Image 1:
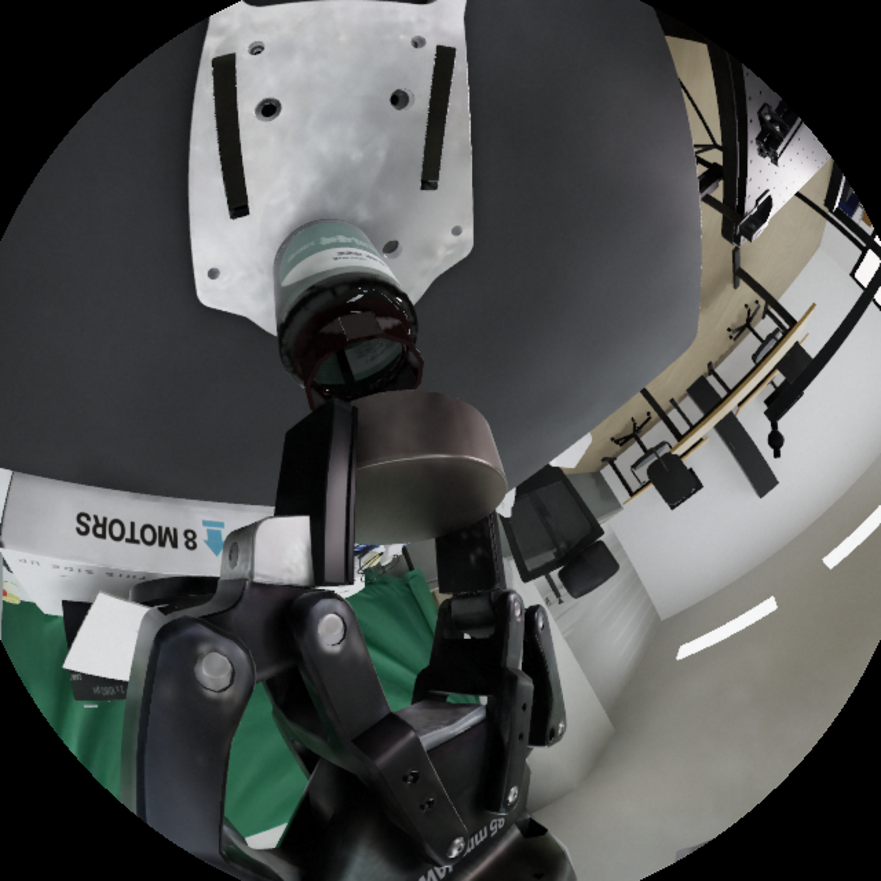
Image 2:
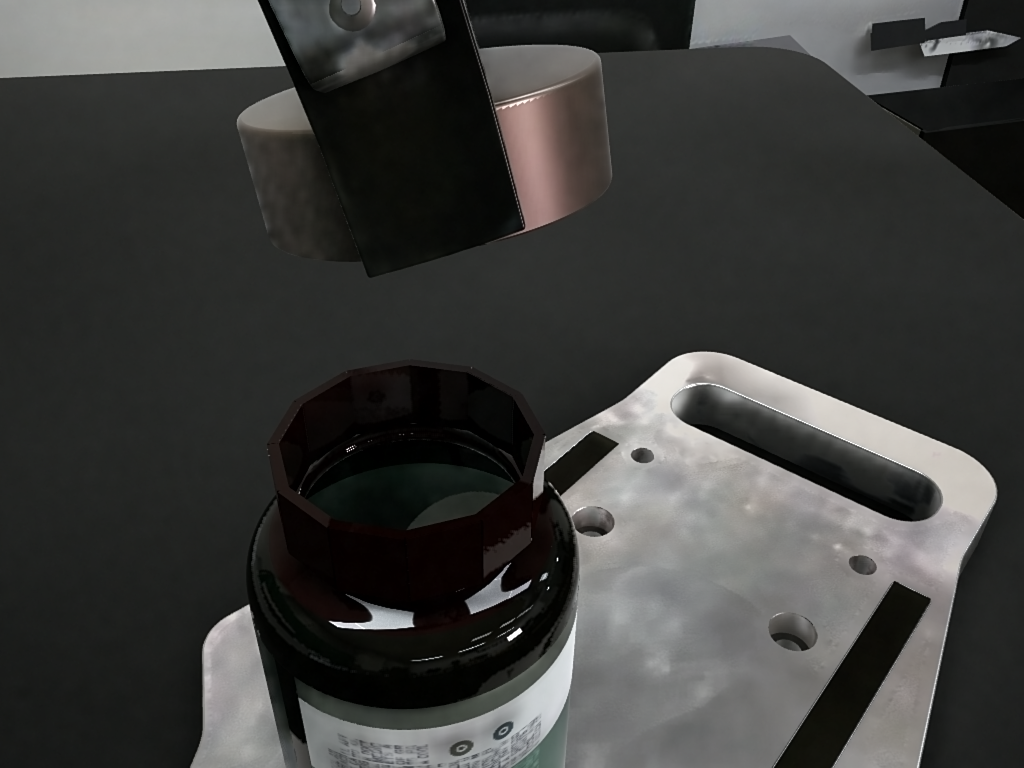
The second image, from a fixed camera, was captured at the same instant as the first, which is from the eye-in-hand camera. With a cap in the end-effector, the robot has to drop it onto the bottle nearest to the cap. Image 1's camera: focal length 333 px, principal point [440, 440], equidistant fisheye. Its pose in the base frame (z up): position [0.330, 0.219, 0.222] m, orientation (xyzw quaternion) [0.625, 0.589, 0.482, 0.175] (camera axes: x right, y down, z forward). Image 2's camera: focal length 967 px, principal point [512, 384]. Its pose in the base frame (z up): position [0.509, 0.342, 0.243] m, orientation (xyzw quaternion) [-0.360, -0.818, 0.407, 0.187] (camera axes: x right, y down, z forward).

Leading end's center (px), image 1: [398, 455]
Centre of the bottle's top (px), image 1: [366, 384]
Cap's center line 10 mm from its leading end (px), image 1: [402, 486]
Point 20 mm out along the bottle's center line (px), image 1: [381, 423]
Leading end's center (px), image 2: [440, 198]
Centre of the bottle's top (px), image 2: [407, 438]
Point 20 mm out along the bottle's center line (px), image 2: [400, 344]
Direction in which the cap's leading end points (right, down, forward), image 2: [0.15, 0.88, 0.45]
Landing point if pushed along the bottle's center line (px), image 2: [447, 404]
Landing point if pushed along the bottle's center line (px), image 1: [361, 362]
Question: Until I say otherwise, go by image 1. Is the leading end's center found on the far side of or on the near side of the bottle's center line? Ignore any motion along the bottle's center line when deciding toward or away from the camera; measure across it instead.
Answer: Near side
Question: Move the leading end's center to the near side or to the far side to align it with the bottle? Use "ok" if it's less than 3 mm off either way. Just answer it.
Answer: Far side
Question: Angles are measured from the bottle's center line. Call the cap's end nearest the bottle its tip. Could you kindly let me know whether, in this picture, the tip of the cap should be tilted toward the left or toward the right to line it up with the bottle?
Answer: The tip should be tilted toward the left.
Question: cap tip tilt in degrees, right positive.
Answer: 13
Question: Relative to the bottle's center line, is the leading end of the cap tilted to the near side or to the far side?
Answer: Far side
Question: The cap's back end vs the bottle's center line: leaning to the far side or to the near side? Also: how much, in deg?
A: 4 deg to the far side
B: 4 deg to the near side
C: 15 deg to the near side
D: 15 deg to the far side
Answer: B
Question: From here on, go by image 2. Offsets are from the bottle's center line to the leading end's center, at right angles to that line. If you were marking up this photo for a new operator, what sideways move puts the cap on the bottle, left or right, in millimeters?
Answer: Left, 7.5 mm
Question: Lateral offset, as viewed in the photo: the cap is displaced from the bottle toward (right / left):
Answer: Right
